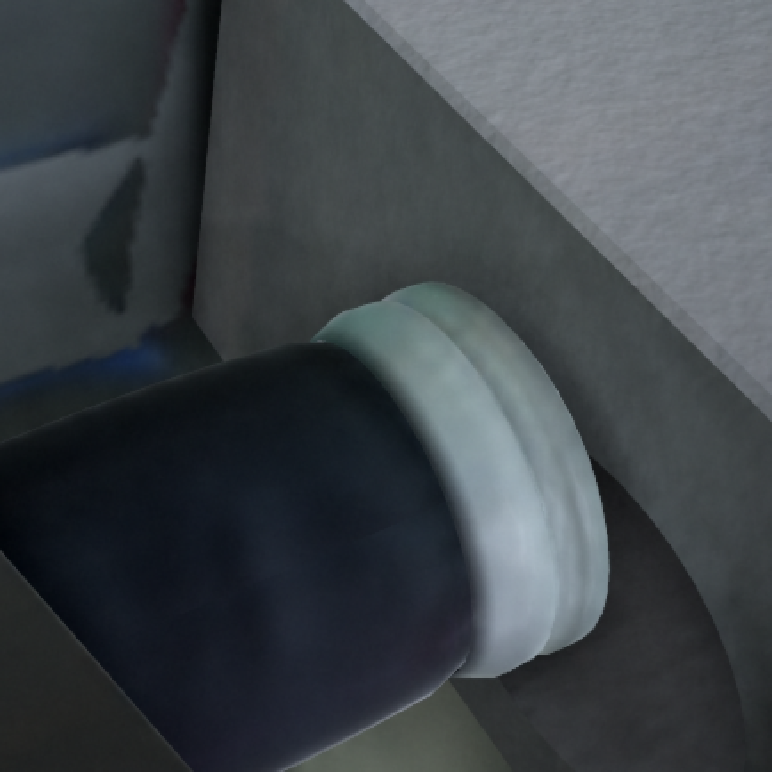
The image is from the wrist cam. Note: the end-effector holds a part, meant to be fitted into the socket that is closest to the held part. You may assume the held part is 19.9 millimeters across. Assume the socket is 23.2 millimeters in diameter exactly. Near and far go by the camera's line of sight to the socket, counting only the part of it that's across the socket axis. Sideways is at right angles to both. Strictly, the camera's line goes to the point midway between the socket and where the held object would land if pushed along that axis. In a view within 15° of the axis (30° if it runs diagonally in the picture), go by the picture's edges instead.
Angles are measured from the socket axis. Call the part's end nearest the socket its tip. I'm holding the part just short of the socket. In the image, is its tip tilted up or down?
Down

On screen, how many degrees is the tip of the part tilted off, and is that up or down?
4°, down

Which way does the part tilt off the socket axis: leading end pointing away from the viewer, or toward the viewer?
toward
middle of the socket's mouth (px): (568, 613)
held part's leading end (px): (493, 456)
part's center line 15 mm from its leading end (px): (241, 559)
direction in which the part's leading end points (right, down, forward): [0.91, -0.28, 0.32]
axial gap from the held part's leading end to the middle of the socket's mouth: 1.4 mm
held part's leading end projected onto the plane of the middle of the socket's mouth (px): (512, 446)
